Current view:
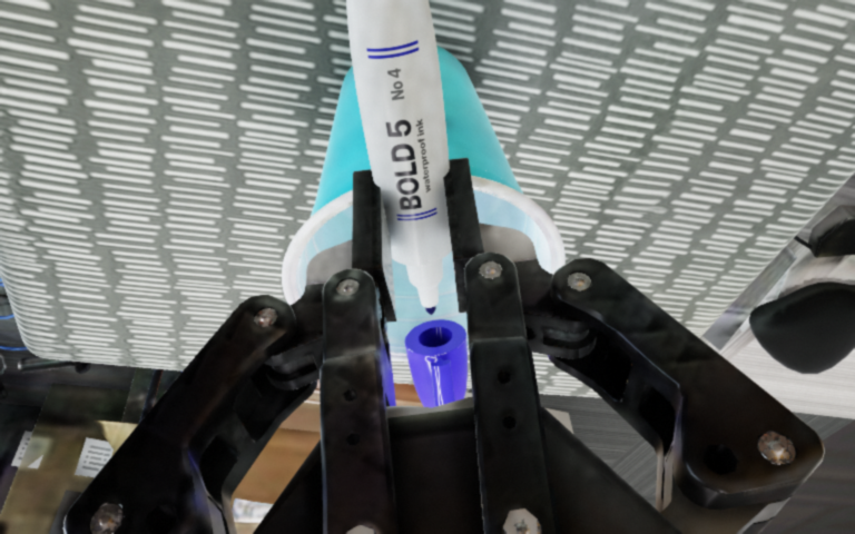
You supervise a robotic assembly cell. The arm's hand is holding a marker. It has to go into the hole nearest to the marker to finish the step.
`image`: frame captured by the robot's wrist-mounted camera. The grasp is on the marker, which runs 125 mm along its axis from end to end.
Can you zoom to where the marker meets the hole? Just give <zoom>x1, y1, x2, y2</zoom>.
<zoom>390, 260, 520, 390</zoom>
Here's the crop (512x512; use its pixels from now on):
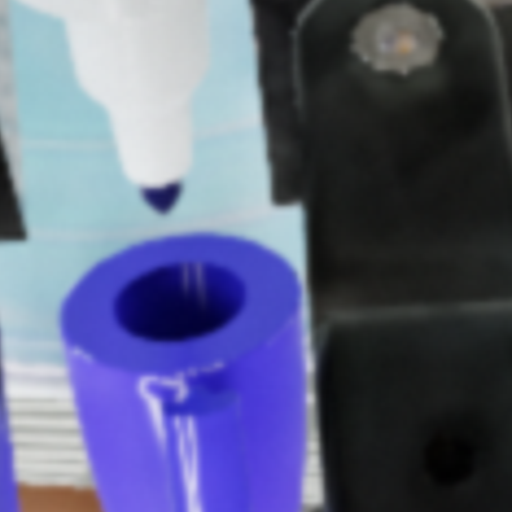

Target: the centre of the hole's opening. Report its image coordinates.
[179, 303]

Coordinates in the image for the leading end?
[164, 212]

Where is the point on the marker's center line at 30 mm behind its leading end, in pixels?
[134, 9]

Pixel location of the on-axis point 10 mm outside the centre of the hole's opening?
[170, 234]

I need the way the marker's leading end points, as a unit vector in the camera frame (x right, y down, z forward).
[0.09, 0.60, 0.80]

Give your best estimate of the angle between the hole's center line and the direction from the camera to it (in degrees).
38°

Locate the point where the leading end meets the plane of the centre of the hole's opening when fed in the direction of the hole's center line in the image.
[174, 282]

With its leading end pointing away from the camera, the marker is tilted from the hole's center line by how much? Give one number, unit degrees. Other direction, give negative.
7

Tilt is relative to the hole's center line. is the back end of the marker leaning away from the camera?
no

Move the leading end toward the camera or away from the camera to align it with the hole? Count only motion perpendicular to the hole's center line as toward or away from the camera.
toward

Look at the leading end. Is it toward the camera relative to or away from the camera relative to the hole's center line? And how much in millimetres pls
away, 2.5 mm
